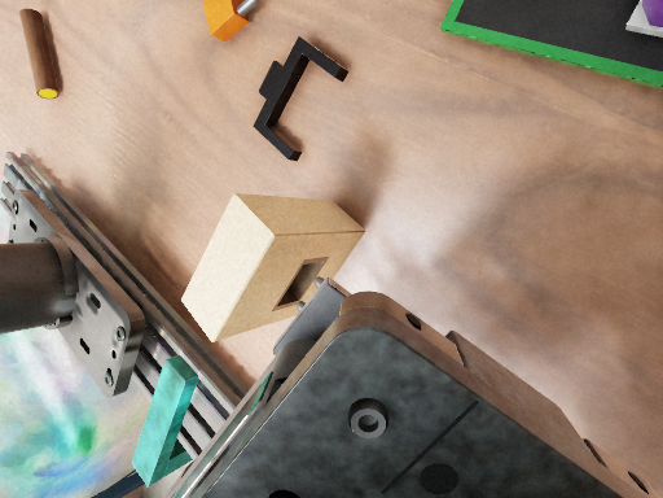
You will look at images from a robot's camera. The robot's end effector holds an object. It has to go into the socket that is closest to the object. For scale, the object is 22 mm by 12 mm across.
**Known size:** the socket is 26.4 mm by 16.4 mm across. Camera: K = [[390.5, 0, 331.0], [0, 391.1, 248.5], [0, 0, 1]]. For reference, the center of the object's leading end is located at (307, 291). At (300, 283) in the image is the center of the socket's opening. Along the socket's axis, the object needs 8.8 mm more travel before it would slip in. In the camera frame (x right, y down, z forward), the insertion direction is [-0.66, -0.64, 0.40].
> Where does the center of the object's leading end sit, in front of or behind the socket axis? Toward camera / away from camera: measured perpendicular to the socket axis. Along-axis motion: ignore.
in front
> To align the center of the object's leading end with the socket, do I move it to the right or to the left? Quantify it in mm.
0.1 mm right
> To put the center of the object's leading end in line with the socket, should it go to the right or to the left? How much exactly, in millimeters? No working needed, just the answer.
0.1 mm right
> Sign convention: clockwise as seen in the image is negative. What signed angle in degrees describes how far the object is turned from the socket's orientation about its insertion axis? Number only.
-6
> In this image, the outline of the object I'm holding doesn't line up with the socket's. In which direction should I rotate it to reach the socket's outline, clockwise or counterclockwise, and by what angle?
Counterclockwise, 6°.
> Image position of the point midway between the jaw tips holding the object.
(355, 342)
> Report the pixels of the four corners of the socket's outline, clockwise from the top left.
(303, 264), (324, 261), (298, 300), (276, 306)
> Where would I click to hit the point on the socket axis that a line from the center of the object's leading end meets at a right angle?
(312, 296)
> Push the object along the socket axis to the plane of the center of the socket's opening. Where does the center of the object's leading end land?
(295, 278)
